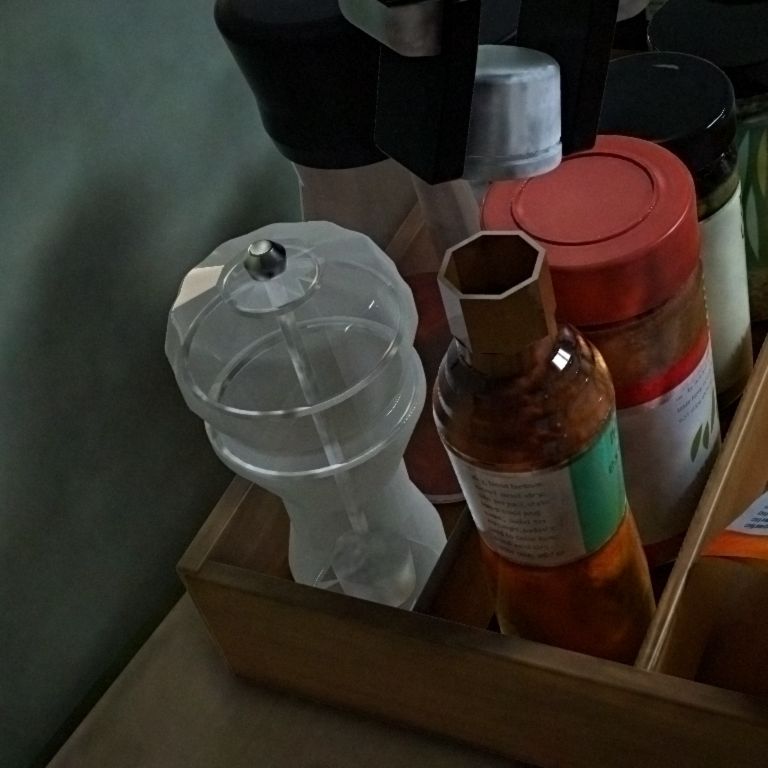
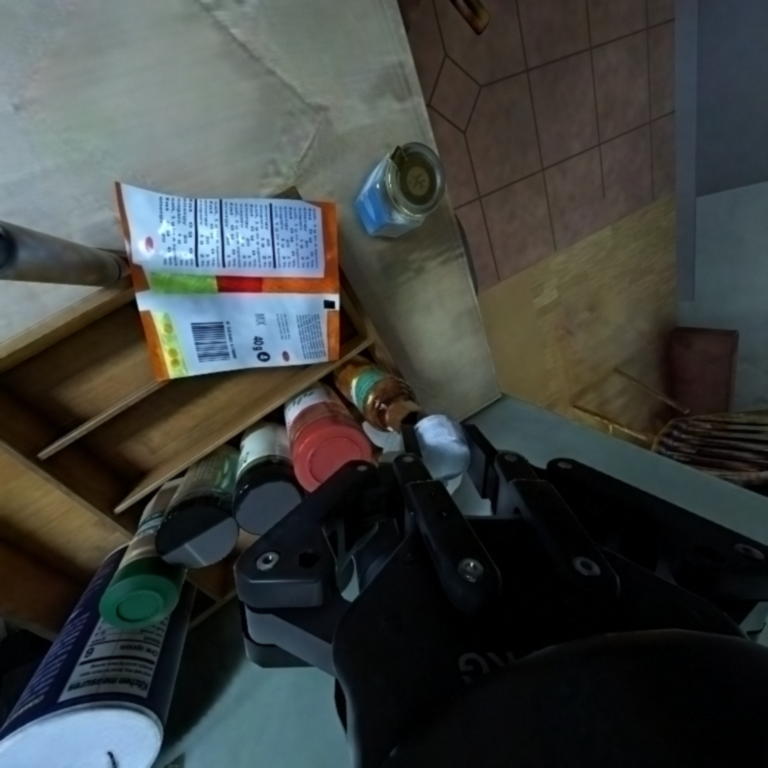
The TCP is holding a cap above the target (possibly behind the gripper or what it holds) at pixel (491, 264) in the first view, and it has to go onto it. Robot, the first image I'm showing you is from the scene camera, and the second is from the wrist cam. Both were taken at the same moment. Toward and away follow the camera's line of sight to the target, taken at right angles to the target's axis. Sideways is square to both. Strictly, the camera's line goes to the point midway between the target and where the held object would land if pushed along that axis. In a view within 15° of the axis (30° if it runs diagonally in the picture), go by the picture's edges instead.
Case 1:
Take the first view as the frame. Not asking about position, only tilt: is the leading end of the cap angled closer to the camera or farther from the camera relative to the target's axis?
closer
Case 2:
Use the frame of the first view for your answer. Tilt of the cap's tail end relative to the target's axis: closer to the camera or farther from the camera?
farther
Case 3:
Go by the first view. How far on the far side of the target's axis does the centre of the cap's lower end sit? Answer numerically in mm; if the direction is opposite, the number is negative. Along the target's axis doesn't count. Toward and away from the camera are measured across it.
-4
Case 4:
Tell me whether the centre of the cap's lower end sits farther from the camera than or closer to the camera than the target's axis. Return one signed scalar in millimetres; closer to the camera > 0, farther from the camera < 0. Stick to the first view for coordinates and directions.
4
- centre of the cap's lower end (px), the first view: (487, 158)
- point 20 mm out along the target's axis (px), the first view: (475, 191)
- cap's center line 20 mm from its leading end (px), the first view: (490, 60)
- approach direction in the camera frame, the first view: [0.22, 0.70, 0.68]
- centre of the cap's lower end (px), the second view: (436, 437)
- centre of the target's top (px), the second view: (414, 425)
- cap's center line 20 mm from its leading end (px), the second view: (443, 460)
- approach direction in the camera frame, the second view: [-0.36, -0.25, 0.90]
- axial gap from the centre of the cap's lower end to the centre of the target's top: 30 mm
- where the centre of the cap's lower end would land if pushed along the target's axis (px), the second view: (412, 418)
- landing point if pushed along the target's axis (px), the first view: (511, 270)
